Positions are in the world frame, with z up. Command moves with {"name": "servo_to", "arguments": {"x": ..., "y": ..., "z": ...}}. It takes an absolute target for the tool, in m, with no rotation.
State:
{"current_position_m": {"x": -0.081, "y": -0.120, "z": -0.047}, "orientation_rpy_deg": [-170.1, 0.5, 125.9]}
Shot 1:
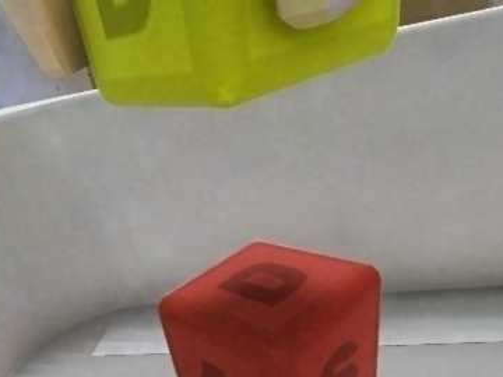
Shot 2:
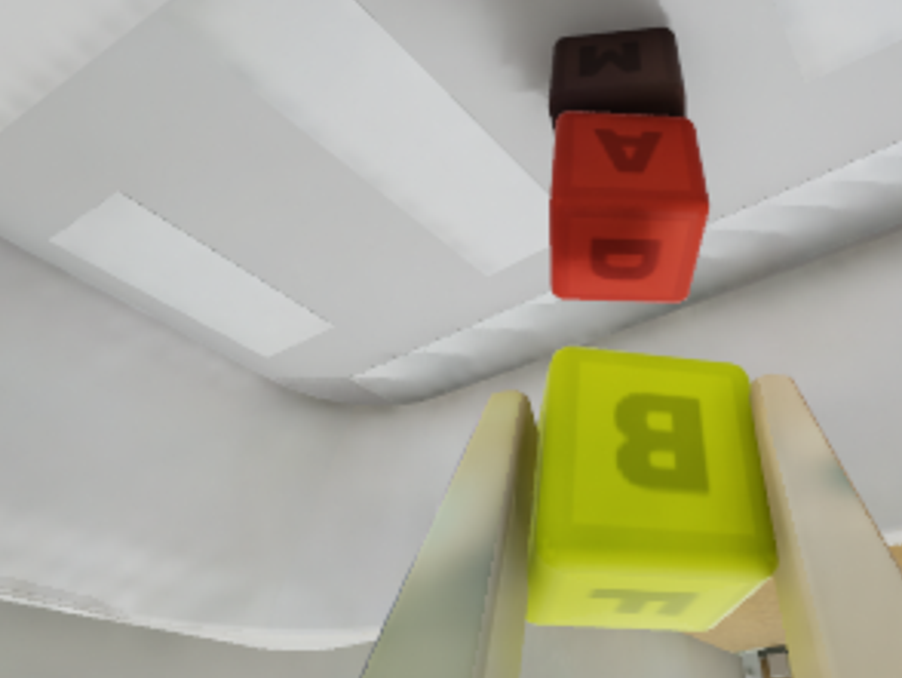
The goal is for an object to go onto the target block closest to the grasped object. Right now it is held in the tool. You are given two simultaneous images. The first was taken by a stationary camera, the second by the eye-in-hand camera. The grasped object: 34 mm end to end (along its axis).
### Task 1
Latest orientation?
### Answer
[-170.1, 0.5, 125.9]

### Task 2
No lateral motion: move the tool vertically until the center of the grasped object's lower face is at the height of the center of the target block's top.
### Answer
{"name": "servo_to", "arguments": {"x": -0.081, "y": -0.120, "z": -0.082}}

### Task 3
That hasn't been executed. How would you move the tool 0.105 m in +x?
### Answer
{"name": "servo_to", "arguments": {"x": 0.024, "y": -0.120, "z": -0.047}}
